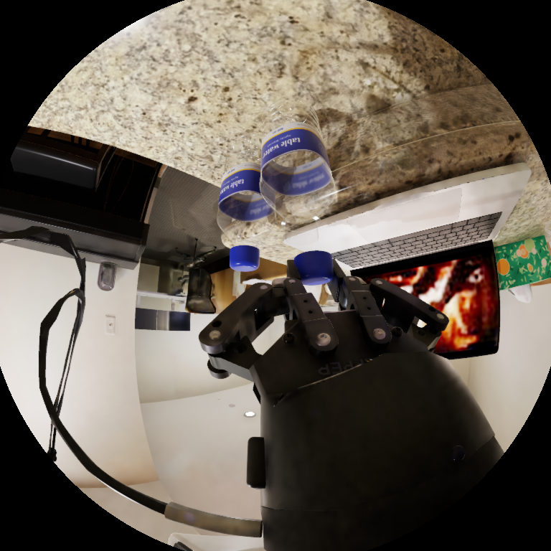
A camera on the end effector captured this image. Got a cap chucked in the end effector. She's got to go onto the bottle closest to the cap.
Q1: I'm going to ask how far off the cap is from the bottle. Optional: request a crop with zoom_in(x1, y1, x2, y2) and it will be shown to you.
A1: zoom_in(270, 220, 370, 320)
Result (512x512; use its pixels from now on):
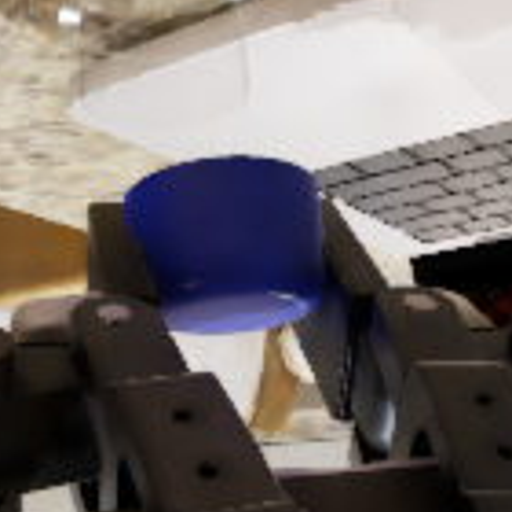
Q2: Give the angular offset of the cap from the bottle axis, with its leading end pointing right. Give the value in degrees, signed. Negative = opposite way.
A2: -1
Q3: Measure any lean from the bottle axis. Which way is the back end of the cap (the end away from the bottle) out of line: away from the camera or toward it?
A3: Toward it
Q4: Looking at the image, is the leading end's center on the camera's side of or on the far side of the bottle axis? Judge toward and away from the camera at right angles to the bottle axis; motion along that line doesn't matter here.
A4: Far side
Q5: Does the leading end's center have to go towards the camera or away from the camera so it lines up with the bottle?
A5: Towards
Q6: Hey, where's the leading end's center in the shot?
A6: [220, 194]
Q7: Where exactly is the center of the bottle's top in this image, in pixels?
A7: [165, 99]
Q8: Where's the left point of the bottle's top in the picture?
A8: [81, 105]
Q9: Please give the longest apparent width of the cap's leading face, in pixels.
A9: 194 px
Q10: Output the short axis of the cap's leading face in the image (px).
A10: 73 px
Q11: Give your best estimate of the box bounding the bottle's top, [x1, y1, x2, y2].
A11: [82, 64, 248, 129]
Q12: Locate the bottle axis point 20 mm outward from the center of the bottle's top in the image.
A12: [173, 227]
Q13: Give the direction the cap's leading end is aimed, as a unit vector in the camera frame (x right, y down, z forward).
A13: [-0.02, -0.95, 0.30]
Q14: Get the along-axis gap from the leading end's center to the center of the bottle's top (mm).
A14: 11 mm
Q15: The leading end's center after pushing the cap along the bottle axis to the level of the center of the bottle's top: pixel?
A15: [215, 128]
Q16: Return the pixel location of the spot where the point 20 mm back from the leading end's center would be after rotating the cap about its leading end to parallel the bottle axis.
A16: [228, 318]
